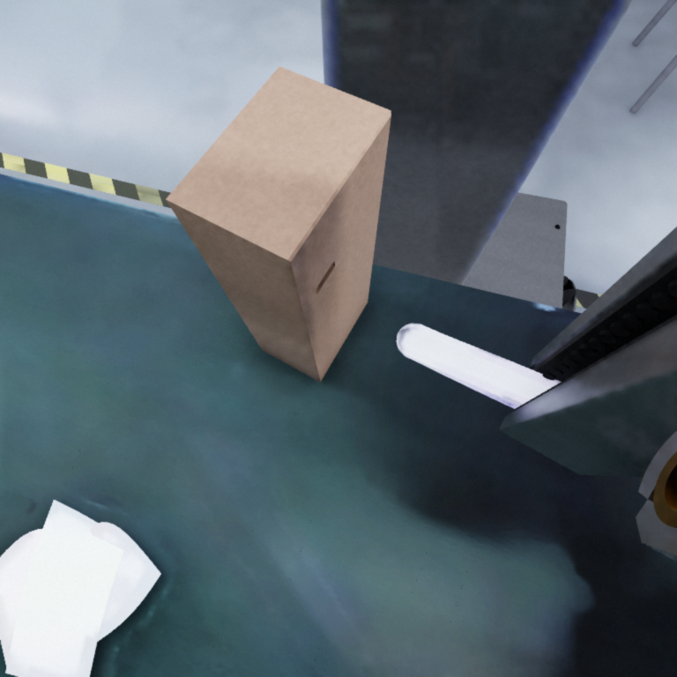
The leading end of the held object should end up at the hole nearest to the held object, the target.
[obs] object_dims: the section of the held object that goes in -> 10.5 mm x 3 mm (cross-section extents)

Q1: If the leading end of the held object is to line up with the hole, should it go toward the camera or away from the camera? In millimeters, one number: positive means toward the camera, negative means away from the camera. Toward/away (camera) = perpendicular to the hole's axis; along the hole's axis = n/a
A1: 0.5

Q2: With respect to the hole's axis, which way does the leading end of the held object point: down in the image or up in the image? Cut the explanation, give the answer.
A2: Down

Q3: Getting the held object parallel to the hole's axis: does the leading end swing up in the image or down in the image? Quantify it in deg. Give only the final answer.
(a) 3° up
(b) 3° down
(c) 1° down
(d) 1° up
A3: a

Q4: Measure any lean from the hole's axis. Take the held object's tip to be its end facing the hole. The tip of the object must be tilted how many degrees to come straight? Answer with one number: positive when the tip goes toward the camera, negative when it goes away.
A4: +9°

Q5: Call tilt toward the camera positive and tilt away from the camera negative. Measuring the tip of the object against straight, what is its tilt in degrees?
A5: -9°

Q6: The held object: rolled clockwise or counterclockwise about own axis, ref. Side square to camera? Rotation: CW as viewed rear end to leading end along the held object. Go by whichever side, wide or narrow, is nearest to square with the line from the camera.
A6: Clockwise

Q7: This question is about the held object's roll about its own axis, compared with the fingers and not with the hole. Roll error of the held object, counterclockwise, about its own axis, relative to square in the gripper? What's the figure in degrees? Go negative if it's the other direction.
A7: 0
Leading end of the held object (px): (398, 333)
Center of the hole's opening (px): (325, 277)
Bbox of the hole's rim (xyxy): [316, 261, 334, 294]
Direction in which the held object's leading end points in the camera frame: [-0.85, -0.41, 0.33]
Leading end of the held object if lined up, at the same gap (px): (406, 317)
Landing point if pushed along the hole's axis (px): (318, 292)
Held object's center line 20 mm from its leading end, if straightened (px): (461, 365)
